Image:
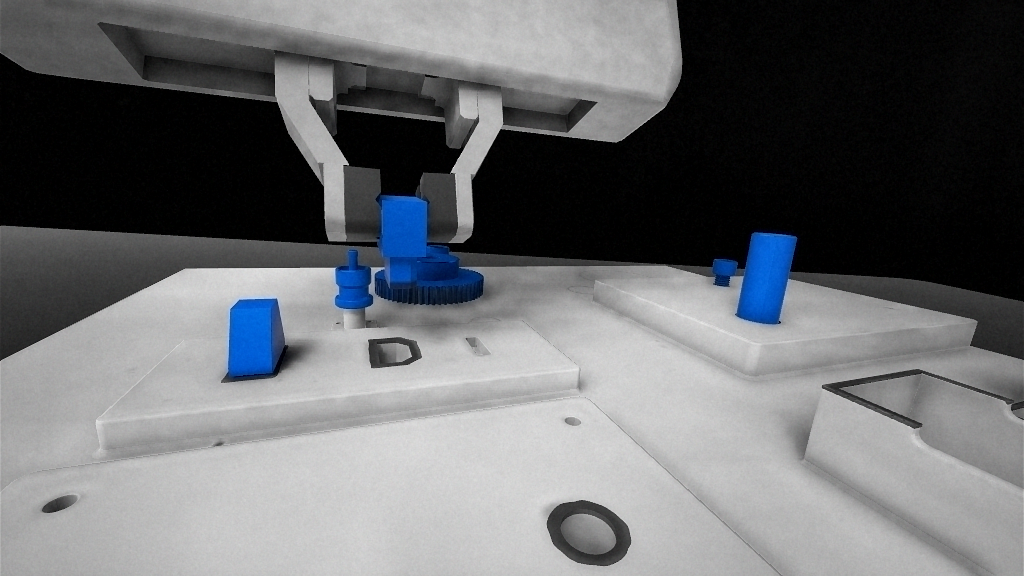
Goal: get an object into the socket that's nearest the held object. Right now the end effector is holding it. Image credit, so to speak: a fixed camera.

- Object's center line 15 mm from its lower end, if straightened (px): (400, 234)

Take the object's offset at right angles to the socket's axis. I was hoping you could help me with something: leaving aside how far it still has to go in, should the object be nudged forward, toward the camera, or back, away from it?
forward
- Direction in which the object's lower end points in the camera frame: [-0.07, 0.96, 0.27]
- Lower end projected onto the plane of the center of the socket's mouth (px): (400, 345)
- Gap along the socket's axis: 22 mm

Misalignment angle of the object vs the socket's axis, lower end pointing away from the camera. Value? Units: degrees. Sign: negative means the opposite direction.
2

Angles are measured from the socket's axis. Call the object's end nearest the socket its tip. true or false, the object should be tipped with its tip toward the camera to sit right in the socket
true
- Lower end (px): (400, 281)
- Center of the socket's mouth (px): (394, 350)
